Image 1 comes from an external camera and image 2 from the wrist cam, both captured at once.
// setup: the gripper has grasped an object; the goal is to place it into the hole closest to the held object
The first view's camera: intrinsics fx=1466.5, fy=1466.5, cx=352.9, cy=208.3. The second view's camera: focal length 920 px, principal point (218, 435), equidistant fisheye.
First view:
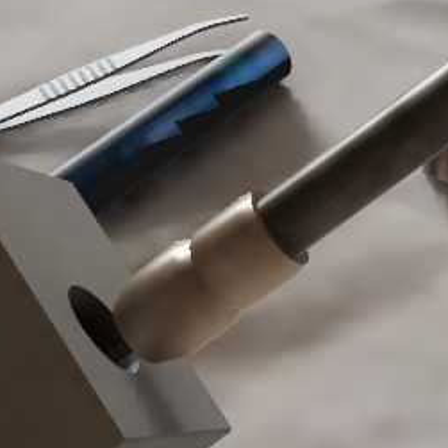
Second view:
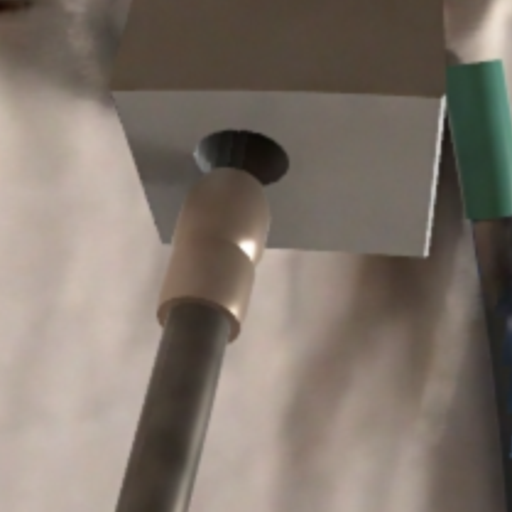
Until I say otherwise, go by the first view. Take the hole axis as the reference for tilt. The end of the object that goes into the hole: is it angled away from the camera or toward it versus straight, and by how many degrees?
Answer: Away from the camera, 8°
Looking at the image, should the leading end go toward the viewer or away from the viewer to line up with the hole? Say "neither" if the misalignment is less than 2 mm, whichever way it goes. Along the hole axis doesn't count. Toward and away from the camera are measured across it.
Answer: Toward
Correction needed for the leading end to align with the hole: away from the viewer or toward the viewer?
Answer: Toward
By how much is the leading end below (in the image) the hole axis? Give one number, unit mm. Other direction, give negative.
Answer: 3.1
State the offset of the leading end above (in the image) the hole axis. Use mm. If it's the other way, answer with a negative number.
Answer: -3.1
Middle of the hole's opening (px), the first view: (104, 328)
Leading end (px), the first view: (132, 336)
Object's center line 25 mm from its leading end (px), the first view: (276, 230)
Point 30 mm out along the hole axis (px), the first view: (285, 190)
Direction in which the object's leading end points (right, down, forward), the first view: [-0.78, 0.57, 0.27]
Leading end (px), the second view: (232, 185)
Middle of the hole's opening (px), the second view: (241, 159)
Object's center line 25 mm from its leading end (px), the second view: (199, 318)
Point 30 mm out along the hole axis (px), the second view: (215, 341)
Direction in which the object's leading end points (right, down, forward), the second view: [0.19, -0.87, 0.46]
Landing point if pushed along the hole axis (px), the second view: (233, 180)
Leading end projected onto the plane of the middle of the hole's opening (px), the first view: (126, 340)
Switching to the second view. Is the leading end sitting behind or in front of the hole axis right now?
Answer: Behind
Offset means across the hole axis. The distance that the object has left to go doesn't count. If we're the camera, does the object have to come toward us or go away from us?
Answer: toward us
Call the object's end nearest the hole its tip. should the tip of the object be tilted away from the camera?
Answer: no
